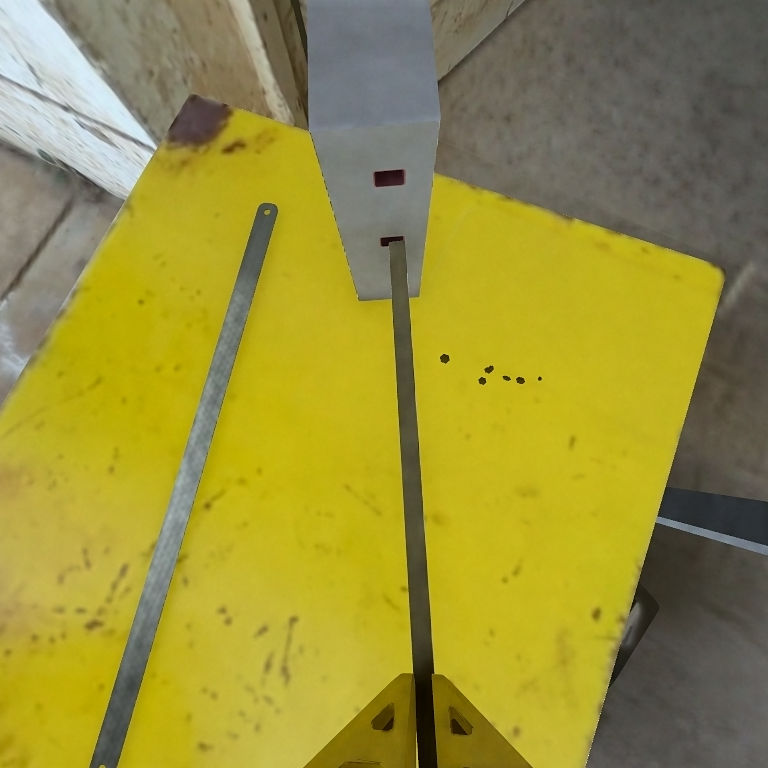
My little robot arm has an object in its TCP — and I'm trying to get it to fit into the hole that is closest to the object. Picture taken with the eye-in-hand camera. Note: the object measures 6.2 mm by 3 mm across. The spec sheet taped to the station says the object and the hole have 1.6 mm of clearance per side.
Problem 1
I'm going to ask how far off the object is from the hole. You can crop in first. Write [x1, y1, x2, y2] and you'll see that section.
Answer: [290, 150, 460, 320]
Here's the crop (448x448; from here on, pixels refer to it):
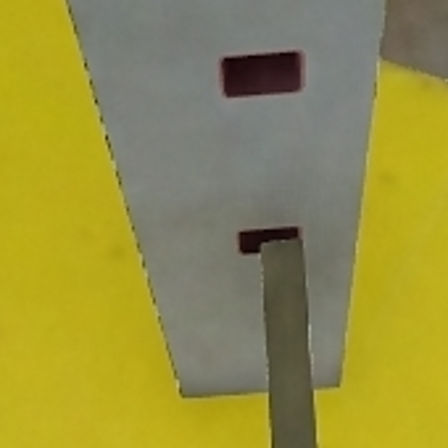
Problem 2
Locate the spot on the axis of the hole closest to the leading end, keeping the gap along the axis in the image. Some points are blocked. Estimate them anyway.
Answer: (272, 282)
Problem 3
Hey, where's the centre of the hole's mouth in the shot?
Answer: (269, 241)
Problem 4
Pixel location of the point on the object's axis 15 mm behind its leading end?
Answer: (288, 341)
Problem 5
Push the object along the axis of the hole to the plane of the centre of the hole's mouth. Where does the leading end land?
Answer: (279, 200)
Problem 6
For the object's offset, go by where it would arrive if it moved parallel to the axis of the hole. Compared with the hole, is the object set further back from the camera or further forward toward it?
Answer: Further forward
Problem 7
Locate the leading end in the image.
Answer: (282, 245)
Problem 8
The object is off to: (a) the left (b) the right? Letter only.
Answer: b
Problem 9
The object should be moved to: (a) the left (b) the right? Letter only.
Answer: a
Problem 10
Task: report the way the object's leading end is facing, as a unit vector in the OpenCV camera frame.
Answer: [-0.05, -0.98, 0.20]
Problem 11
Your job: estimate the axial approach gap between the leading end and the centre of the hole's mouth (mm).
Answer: 7.1
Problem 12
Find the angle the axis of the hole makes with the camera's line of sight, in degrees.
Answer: 57
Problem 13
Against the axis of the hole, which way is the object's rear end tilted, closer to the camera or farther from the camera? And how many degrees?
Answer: 1 degree closer
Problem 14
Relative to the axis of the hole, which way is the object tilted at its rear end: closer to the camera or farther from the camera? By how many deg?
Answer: 1 degree closer
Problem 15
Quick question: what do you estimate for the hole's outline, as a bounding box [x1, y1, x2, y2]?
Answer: [238, 226, 299, 254]
